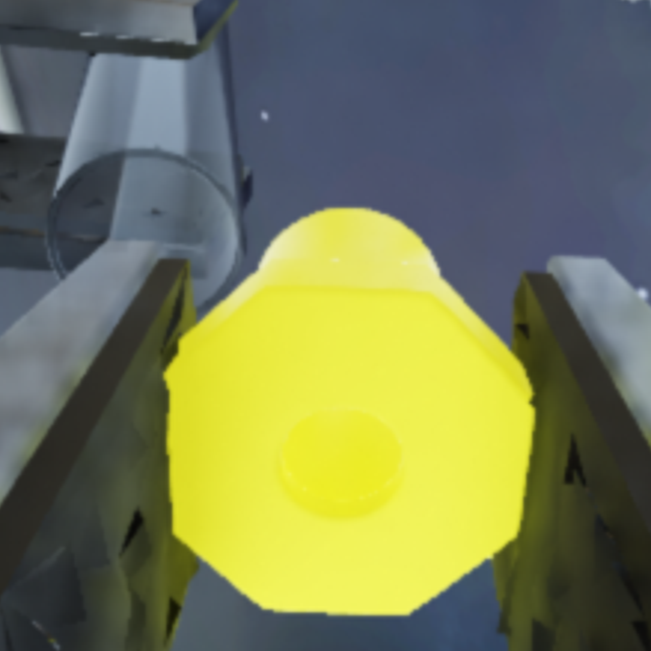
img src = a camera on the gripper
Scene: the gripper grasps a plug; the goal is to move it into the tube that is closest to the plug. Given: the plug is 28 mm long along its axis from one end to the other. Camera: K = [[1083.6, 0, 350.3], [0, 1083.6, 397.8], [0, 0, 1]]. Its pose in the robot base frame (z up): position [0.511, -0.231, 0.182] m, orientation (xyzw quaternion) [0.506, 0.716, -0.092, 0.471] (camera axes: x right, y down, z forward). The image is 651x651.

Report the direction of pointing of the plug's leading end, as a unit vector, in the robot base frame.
[0.16, -0.75, -0.65]
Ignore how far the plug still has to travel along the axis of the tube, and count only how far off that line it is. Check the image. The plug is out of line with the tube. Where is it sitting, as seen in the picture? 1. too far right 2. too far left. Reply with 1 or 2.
1
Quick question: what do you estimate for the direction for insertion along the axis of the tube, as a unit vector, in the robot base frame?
[0.01, -0.84, -0.55]
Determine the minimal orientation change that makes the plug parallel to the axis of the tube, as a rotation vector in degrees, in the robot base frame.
[-8, 5, -7]
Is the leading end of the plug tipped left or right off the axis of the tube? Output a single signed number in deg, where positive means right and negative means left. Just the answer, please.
7
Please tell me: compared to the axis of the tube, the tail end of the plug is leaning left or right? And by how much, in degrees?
7° left
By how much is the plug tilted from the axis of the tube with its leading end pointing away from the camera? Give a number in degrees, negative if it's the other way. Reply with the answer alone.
9
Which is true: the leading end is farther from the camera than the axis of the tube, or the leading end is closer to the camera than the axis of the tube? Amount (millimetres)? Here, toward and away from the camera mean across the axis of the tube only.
1 mm closer
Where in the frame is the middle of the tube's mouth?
(147, 243)
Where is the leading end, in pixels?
(348, 297)
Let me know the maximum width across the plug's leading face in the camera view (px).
188
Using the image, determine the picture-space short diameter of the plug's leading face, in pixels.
175
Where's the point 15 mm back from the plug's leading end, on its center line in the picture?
(345, 372)
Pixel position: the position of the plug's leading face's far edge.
(348, 382)
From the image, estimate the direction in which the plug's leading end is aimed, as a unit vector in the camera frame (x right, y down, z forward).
[0.01, -0.45, 0.89]
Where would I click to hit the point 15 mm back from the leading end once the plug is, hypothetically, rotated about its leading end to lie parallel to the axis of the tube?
(371, 398)
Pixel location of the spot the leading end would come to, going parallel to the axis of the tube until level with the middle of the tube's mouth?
(330, 221)
